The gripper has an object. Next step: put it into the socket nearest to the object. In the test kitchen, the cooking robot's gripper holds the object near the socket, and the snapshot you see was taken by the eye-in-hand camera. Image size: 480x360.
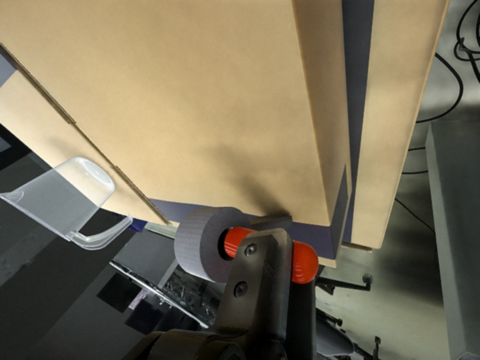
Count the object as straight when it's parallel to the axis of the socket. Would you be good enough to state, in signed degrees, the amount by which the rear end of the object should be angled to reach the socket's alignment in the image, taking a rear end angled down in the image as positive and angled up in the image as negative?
-7°
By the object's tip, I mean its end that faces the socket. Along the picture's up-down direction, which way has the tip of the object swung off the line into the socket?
Upward
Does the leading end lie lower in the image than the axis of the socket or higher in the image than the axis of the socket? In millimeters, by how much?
higher, 1.8 mm
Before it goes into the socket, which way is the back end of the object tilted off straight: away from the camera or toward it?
The back end is tilted 3° toward the camera.
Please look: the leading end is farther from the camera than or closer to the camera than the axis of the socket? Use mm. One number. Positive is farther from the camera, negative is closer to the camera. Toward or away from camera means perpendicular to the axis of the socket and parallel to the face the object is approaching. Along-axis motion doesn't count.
1.6
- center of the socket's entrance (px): (229, 243)
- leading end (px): (235, 241)
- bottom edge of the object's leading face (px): (232, 256)
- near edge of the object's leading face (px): (224, 239)
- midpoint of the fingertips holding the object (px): (278, 252)
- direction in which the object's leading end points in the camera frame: [-0.66, 0.01, 0.75]
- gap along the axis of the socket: 2.7 mm
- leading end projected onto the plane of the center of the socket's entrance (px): (232, 240)
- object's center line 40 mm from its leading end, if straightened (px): (300, 249)
